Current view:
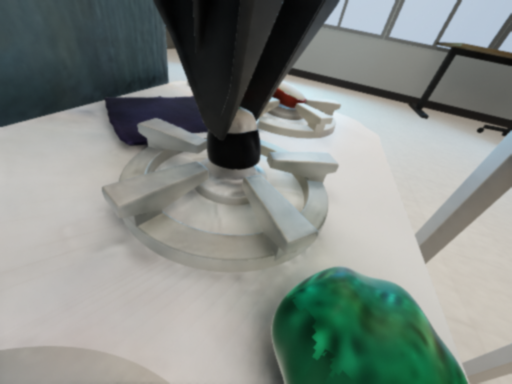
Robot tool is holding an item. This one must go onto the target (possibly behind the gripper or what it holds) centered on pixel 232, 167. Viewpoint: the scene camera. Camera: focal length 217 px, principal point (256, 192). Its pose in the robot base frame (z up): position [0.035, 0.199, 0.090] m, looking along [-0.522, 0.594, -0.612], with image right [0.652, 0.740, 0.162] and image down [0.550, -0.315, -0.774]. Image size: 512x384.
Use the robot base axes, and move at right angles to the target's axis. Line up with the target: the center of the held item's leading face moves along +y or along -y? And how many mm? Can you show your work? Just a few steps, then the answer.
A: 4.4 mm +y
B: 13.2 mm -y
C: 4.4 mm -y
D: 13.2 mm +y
Move right ≈ 0.5 mm, along [0.64, 0.77, 0.00]
Move to the far side ≈ 6.3 mm, along [-0.77, 0.64, 0.00]
y: 0.5 × 0.77 + 6.3 × 0.64 = 4.4 mm
Answer: A
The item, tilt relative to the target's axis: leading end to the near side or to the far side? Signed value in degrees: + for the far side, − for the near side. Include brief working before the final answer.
If it were straight, the item would be seen about 60° from end-on
It's seen about 68° from end-on
Its tail end leans 68 - 60 = 8° to the far side, so its leading end points to the near side
Answer: -8
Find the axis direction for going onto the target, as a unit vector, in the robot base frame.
[0.00, 0.00, -1.00]
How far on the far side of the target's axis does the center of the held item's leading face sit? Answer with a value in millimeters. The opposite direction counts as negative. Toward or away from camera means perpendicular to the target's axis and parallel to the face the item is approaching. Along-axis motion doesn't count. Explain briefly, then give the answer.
Leading end at (232, 158), target at (232, 167)
Gap along the axis ≈ 10.3 mm
Pushed straight on, it lands at (231, 173)
Its miss has a component of 5.4 px to the near side
Scale that way ≈ 0.86 px/mm
Offset = 5.4 / 0.86 = 6.3 mm
Answer: -6.3
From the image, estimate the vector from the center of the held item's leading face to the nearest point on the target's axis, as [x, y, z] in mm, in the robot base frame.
[-4.5, 4.4, 0.0]
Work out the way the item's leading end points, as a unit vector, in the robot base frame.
[0.18, -0.01, -0.98]
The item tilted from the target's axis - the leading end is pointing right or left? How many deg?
Right, 6°
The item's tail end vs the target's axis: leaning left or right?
Left
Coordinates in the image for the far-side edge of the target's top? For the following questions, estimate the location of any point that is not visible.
(233, 154)
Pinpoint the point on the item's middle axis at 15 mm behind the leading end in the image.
(232, 133)
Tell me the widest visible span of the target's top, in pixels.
55 px
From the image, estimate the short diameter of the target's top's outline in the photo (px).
30 px
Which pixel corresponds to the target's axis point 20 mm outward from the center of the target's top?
(235, 139)
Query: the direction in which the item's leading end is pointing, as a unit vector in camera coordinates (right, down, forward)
[-0.05, 0.86, 0.50]
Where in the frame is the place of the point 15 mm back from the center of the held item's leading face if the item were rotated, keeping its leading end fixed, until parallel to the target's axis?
(235, 135)
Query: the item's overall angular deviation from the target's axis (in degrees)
10°
